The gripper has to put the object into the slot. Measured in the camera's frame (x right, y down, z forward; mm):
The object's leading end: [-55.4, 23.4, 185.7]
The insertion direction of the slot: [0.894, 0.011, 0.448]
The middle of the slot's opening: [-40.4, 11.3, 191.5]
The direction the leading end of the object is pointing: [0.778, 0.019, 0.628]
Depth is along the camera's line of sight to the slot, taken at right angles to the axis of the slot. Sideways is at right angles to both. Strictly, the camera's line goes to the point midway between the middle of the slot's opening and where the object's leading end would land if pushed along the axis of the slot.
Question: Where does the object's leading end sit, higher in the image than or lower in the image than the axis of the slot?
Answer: Lower
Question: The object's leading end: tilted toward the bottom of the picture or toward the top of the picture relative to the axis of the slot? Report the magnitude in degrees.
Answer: Up, 1°
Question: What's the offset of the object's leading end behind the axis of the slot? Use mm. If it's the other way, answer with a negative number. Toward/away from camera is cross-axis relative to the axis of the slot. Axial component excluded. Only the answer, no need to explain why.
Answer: 2.7
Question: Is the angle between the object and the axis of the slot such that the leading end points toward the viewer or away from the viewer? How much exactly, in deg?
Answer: Away, 12°
